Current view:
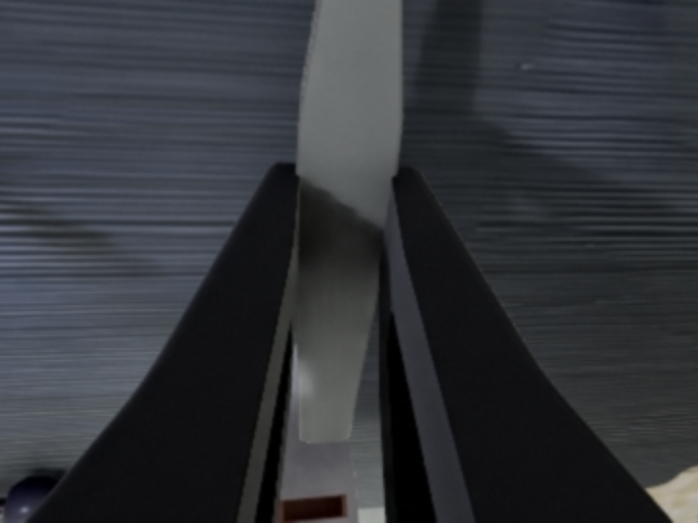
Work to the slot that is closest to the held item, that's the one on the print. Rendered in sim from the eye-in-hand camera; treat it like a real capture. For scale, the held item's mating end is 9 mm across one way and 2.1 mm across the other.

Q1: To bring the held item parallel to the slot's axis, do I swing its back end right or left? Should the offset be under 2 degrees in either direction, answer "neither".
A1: neither
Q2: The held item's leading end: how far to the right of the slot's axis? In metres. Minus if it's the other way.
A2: 0.0007
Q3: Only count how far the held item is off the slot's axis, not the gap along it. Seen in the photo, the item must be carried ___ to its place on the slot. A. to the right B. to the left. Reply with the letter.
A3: B
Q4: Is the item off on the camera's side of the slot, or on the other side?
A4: the other side
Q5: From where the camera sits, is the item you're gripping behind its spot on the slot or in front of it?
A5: Behind
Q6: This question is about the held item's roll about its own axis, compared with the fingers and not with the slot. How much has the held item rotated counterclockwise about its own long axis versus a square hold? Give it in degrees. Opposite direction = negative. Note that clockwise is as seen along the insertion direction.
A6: 1
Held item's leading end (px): (324, 436)
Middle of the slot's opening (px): (312, 508)
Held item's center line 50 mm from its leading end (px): (338, 243)
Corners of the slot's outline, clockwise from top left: (283, 501), (341, 496), (342, 516), (283, 522)
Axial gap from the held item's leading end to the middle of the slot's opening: 0.0192 m
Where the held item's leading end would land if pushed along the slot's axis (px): (319, 486)
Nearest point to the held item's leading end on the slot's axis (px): (317, 460)
